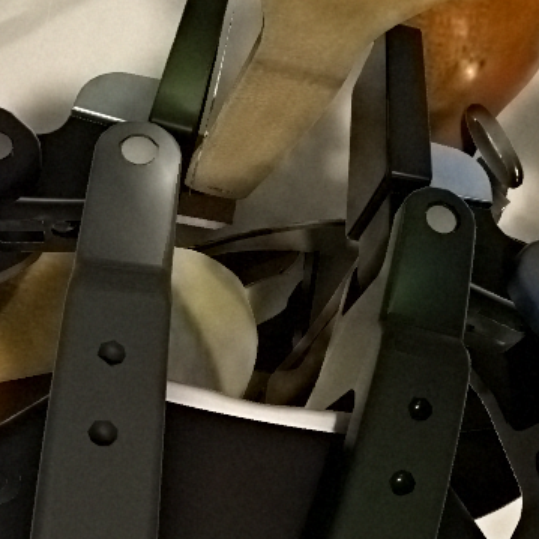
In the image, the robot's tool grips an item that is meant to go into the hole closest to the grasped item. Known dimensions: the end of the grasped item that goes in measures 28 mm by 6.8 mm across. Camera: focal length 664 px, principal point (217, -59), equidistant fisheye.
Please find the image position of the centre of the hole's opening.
(182, 180)
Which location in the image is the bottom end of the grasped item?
(213, 188)
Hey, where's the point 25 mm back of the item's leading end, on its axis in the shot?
(218, 178)
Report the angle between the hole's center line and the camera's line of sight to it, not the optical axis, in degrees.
9
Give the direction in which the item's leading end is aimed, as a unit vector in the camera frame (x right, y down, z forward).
[-0.10, 0.50, 0.86]
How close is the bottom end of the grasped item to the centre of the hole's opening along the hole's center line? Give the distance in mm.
Hard to tell when looking along the axis: roughly 11 to 44 mm. A look from the side would settle it.
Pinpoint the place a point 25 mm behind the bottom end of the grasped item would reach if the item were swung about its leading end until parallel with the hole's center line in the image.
(222, 182)
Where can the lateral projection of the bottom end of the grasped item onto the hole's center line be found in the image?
(188, 172)
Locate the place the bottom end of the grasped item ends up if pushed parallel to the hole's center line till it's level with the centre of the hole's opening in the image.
(204, 194)
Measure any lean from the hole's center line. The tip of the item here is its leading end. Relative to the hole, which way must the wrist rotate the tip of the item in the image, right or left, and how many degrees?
Left, 3 degrees
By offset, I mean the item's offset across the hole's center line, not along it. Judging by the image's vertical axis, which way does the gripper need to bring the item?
Up
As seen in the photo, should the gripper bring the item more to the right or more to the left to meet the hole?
It should bring it more to the left.
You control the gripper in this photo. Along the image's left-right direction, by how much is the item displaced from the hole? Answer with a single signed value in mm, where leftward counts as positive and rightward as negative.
-10.6 mm
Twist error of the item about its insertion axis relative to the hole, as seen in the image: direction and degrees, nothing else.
clockwise 5°
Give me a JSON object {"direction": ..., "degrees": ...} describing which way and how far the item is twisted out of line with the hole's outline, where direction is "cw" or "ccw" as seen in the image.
{"direction": "cw", "degrees": 5}
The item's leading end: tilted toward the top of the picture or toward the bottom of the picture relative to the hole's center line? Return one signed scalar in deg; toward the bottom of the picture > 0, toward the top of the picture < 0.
3
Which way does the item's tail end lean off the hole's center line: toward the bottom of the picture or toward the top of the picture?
up
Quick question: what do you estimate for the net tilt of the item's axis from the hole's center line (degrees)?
4
